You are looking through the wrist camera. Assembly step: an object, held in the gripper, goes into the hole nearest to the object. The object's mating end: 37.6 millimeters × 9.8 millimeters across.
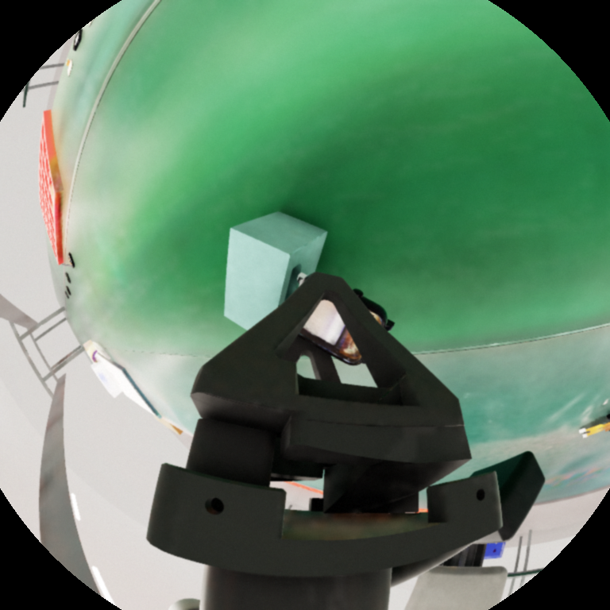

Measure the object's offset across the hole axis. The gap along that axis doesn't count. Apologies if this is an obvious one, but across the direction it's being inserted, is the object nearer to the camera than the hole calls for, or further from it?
nearer
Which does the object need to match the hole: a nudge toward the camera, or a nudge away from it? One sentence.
It needs a nudge away from the camera.
